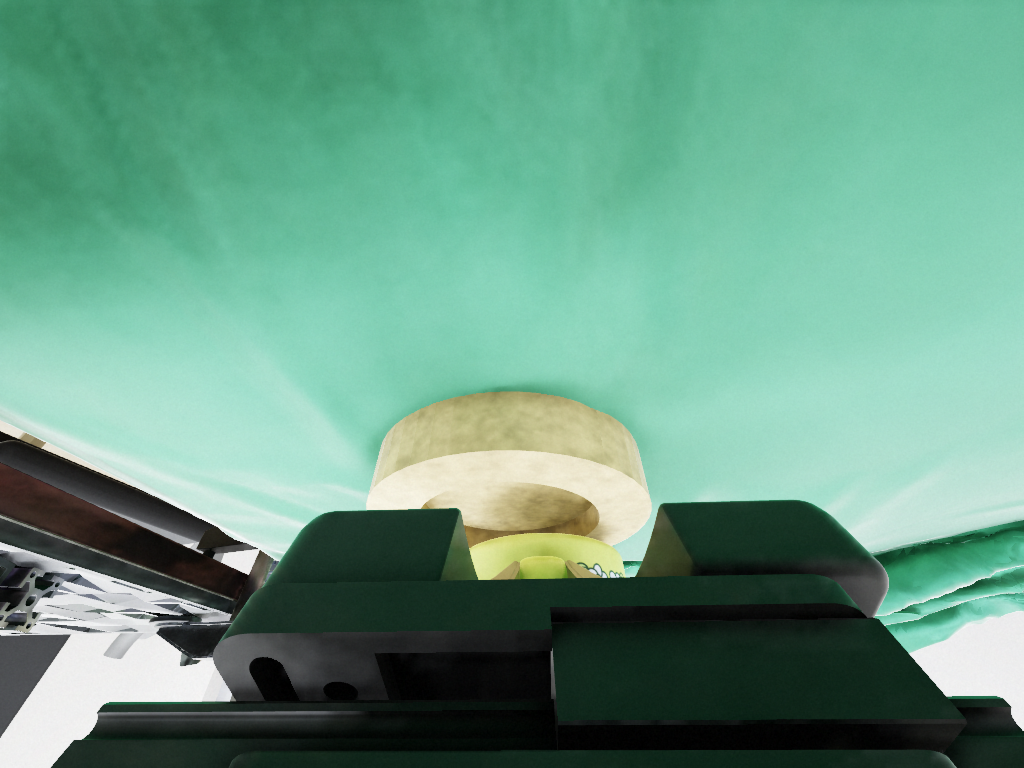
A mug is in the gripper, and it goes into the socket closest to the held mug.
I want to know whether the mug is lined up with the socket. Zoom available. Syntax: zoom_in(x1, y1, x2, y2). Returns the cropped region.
zoom_in(360, 300, 760, 700)
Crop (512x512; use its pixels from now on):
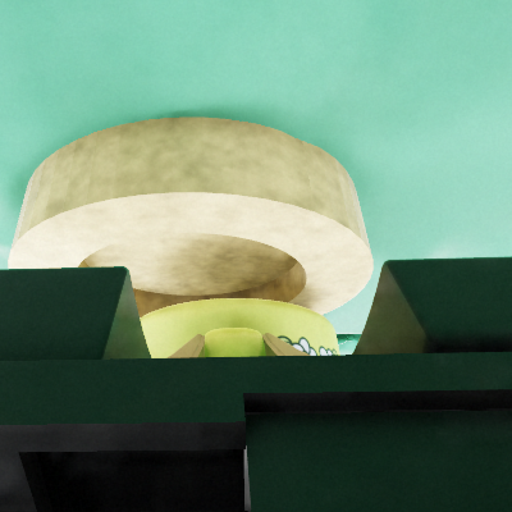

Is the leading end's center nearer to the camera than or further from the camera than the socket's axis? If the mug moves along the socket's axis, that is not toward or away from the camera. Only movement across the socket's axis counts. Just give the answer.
Further

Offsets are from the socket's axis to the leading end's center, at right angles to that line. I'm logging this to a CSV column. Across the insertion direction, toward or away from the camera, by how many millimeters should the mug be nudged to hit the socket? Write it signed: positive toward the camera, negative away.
20.6

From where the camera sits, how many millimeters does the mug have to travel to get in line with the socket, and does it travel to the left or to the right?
15.2 mm, to the left

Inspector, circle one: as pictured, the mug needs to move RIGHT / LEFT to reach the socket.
Left

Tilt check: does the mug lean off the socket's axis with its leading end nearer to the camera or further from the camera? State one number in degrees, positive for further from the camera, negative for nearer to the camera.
+0.5

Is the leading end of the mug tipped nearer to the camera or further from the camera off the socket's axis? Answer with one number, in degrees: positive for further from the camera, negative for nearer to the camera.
+0.5
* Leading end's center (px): (229, 333)
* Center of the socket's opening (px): (190, 285)
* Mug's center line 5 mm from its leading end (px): (230, 346)
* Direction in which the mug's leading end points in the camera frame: [0.00, -0.75, 0.66]
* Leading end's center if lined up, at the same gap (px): (190, 317)
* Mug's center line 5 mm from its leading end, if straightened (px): (230, 346)
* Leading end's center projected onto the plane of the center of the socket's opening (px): (228, 303)
